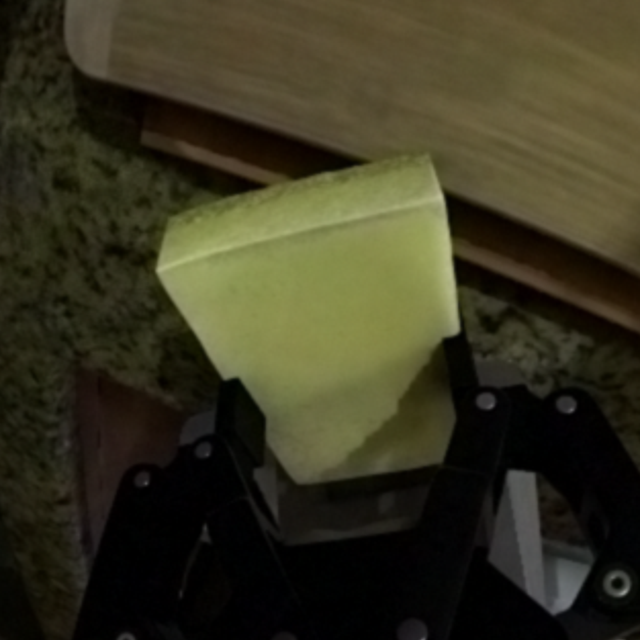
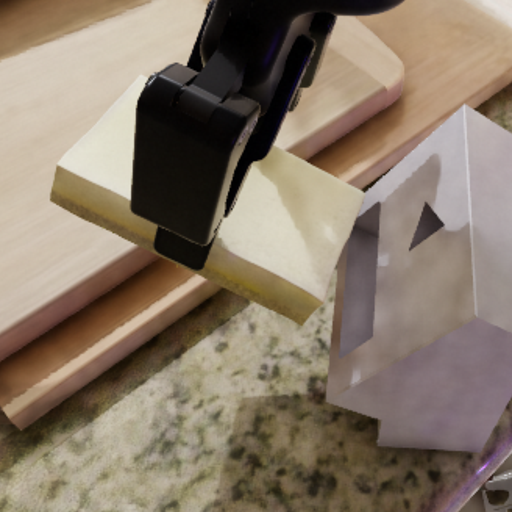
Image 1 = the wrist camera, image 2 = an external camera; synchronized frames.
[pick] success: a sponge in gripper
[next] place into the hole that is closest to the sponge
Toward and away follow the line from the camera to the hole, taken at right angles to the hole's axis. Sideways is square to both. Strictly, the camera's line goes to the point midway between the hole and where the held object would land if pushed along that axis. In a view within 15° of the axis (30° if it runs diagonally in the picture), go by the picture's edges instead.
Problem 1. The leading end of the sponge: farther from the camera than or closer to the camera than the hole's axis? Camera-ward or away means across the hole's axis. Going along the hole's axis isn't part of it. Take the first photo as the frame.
closer
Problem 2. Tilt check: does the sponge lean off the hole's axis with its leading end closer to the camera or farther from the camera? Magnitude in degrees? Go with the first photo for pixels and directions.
farther, 3°
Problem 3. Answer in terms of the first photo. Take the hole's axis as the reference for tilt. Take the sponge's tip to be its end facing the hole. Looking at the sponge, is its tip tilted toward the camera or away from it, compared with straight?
away
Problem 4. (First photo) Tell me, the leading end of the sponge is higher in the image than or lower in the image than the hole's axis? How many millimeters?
higher, 5 mm
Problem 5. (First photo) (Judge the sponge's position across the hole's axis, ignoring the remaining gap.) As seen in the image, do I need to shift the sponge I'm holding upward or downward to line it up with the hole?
downward
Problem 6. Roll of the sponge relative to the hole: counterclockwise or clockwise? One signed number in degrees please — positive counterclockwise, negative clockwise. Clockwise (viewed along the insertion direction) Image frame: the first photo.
3
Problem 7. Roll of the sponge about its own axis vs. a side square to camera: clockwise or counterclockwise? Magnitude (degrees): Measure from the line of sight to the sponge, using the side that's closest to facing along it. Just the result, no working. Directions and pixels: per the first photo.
clockwise, 13°
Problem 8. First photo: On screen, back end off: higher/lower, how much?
Higher, 18°
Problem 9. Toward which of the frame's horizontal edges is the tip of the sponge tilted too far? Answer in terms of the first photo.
Toward the bottom edge
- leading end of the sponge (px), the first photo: (383, 449)
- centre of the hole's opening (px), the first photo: (382, 463)
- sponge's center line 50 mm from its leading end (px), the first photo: (352, 371)
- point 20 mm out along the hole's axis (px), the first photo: (360, 451)
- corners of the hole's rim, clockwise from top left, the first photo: (304, 452), (462, 412), (473, 473), (308, 509)
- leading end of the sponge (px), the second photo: (338, 257)
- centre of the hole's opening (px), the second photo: (360, 275)
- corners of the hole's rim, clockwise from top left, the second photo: (349, 224), (380, 197), (374, 337), (338, 359)
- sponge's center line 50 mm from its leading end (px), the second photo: (236, 204)
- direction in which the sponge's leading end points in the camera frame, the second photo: [0.88, 0.46, 0.12]
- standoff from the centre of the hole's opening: 11 mm
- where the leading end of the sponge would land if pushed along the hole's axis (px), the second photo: (358, 266)
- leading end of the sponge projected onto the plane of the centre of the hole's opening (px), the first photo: (395, 455)
